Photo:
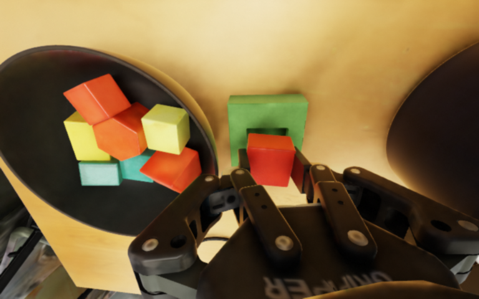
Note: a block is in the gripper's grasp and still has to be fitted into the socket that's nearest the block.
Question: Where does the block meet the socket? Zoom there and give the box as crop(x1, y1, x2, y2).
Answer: crop(220, 90, 320, 190)
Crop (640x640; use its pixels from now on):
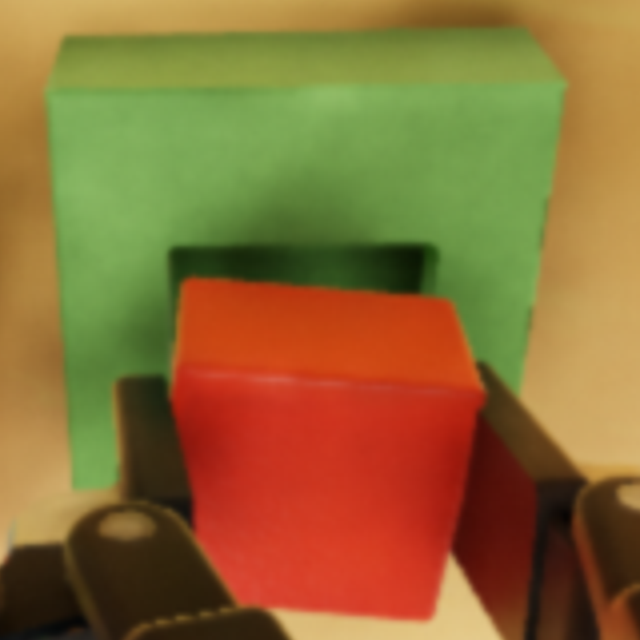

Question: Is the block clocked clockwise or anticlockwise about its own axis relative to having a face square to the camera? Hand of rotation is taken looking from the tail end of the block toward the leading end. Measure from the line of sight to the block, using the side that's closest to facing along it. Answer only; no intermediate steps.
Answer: clockwise

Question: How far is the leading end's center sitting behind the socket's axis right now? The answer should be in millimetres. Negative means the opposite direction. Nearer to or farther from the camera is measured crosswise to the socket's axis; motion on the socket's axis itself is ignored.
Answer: 1.5

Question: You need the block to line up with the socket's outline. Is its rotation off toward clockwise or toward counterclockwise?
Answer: It's off toward clockwise.

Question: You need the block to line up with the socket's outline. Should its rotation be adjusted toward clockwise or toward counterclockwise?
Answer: It should be adjusted toward counterclockwise.

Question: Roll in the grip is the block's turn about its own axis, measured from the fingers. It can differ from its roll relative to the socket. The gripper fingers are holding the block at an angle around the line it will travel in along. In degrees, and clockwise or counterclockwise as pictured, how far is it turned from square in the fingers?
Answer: 4.7 degrees, clockwise

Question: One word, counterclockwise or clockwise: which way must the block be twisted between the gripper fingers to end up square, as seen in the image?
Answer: counterclockwise
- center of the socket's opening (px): (297, 358)
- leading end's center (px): (300, 399)
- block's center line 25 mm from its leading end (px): (311, 502)
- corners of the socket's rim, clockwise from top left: (166, 245), (440, 243), (417, 462), (171, 460)
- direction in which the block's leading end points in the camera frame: [0.07, -0.49, 0.87]
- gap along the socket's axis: 8.6 mm
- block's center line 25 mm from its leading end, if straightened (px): (312, 506)
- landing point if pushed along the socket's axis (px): (297, 367)
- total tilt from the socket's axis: 1.6°
